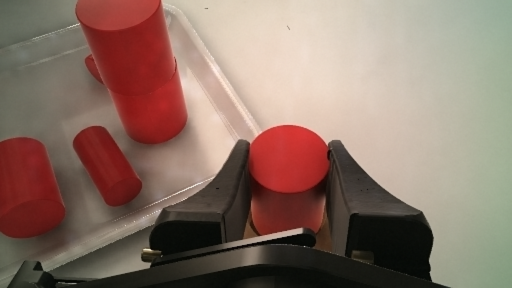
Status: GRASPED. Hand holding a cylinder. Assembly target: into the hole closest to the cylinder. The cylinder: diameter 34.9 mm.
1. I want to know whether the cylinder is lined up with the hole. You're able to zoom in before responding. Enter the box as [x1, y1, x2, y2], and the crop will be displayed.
[150, 88, 350, 288]
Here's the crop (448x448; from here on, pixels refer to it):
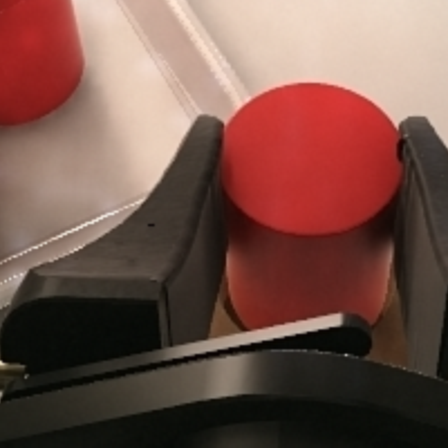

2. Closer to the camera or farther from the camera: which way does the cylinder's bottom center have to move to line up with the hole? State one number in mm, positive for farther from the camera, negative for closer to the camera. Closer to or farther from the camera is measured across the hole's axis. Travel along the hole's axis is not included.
+4

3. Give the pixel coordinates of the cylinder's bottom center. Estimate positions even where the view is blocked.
(307, 281)

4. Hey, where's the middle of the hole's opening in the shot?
(304, 271)

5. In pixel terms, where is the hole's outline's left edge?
(215, 265)

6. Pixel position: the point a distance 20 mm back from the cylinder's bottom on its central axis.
(308, 235)

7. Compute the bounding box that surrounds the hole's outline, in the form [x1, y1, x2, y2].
[215, 196, 395, 354]

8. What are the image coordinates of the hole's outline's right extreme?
(395, 277)

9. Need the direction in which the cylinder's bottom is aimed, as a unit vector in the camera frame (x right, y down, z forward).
[0.04, 0.60, 0.80]

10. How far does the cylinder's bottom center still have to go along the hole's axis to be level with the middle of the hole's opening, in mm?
2 mm

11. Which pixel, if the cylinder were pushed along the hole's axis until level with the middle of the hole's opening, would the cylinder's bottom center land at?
(307, 286)

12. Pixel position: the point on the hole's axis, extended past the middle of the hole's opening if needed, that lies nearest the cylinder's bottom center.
(304, 267)

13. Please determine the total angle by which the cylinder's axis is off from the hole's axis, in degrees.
1
